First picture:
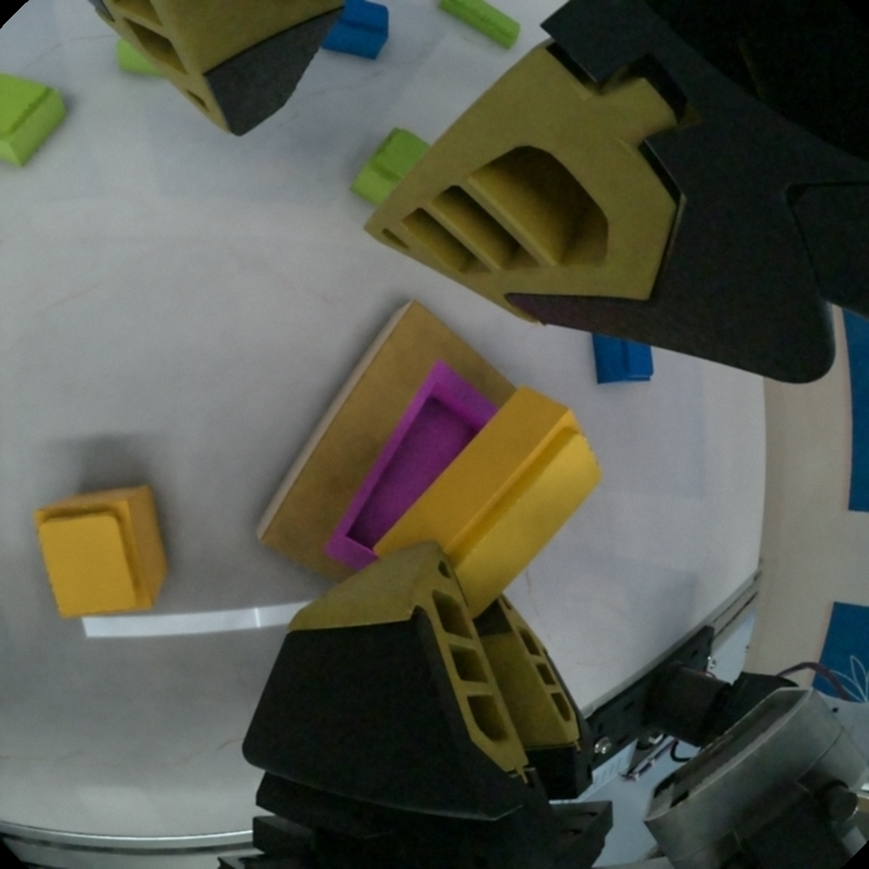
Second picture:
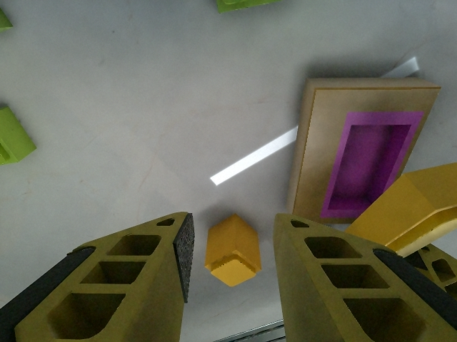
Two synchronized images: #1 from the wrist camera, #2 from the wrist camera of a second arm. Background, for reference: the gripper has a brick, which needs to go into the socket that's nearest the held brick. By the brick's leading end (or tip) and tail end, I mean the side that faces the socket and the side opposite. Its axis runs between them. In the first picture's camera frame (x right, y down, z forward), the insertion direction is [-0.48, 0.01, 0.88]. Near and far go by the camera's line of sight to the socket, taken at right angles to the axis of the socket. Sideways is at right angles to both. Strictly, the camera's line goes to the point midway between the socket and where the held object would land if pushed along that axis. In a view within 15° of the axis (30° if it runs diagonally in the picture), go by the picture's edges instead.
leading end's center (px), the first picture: x=475, y=491
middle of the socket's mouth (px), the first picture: x=428, y=481
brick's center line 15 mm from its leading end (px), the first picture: x=504, y=518
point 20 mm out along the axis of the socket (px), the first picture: x=456, y=486
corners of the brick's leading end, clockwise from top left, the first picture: x=522, y=383, x=559, y=441, x=433, y=580, x=372, y=548
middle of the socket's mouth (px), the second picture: x=364, y=172
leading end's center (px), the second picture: x=389, y=203
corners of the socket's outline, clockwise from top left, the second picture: x=351, y=124, x=411, y=124, x=375, y=209, x=327, y=209
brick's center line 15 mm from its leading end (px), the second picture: x=408, y=227
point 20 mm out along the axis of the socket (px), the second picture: x=379, y=191
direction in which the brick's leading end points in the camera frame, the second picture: [-0.28, -0.76, 0.58]
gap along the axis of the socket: 31 mm
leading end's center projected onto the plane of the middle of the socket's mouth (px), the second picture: x=365, y=172
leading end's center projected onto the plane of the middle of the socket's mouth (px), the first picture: x=428, y=482
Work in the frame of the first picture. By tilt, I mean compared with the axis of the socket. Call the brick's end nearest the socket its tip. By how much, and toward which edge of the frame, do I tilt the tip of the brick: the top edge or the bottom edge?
23° toward the bottom edge
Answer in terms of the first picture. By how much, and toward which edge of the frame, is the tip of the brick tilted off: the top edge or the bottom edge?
23° toward the top edge
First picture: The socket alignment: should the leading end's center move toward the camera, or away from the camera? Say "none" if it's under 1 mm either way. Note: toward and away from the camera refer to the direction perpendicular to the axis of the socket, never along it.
none
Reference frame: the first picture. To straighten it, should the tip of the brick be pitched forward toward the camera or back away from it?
The tip should be pitched back away from the camera.
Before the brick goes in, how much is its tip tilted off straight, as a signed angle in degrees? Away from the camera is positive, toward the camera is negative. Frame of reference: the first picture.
-10°
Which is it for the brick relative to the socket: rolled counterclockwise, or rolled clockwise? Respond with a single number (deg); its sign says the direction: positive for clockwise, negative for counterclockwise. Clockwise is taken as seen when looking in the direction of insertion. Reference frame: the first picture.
4
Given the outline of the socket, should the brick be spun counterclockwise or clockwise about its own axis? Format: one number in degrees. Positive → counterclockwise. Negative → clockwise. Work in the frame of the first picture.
4
